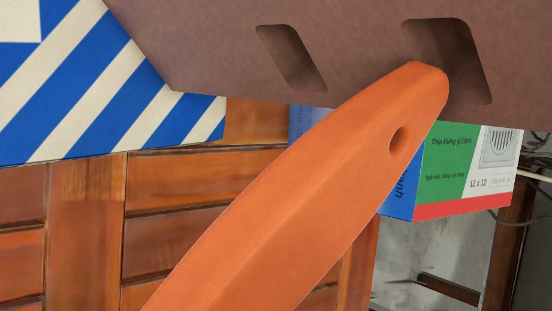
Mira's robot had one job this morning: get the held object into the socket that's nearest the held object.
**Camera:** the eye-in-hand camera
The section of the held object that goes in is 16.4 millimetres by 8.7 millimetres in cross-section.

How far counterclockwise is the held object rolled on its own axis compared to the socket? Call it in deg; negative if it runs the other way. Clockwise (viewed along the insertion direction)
-10
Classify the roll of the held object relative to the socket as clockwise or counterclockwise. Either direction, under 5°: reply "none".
clockwise
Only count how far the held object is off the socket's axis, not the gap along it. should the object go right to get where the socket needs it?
yes
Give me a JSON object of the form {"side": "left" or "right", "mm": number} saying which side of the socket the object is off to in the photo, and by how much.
{"side": "left", "mm": 1}
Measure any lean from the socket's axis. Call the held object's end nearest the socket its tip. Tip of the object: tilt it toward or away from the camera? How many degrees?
Away, 6°
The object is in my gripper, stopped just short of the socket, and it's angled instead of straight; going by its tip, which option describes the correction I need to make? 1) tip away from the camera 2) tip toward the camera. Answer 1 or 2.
1
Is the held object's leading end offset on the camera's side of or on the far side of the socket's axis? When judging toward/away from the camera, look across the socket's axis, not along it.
far side
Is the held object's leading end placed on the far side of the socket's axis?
yes
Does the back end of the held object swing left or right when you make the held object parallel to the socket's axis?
right
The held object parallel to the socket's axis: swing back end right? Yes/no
yes
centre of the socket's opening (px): (446, 63)
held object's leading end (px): (434, 74)
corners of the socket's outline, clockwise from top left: (396, 19), (466, 16), (495, 106), (430, 101)
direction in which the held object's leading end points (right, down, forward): [0.69, -0.70, 0.18]
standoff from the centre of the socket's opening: 1 mm
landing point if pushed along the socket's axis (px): (438, 69)
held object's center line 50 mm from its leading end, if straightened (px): (284, 301)
